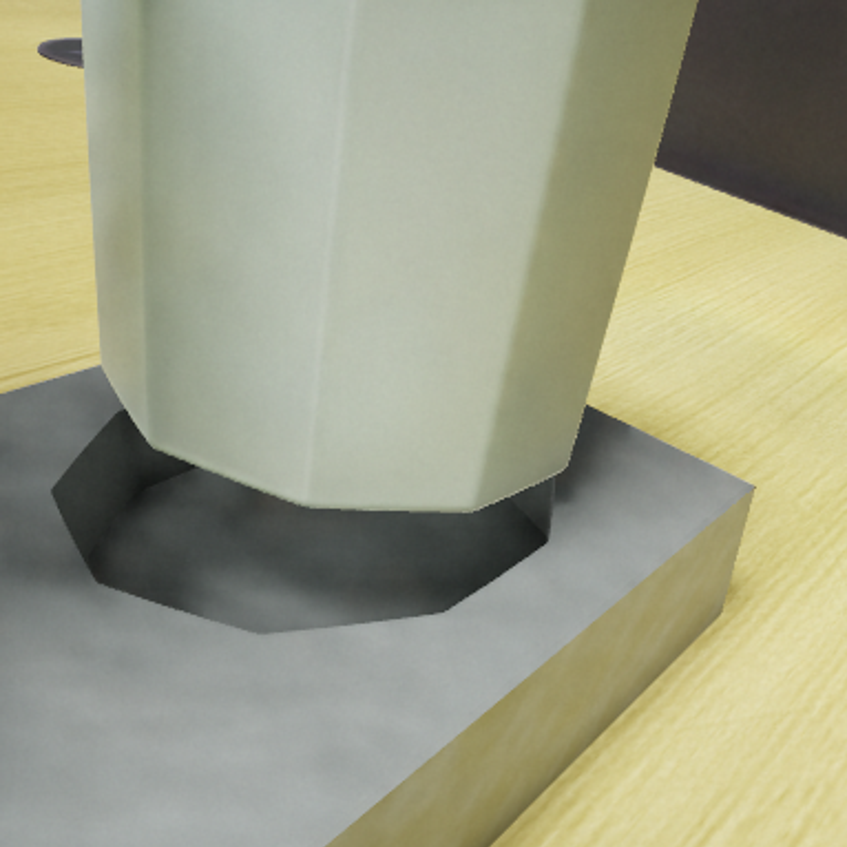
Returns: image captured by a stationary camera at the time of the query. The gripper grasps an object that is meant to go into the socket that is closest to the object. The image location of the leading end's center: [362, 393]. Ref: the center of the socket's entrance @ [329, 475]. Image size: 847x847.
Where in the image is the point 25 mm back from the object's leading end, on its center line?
[378, 265]
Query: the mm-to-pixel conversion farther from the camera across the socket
3.0
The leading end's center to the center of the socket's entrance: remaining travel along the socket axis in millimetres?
13 mm
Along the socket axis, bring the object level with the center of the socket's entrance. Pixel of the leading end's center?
[363, 453]
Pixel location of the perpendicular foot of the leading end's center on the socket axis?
[326, 413]
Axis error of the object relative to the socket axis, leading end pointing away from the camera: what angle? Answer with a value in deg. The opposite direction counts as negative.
-1
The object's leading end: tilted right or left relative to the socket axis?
left
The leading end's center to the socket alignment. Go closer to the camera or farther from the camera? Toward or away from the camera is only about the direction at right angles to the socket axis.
closer
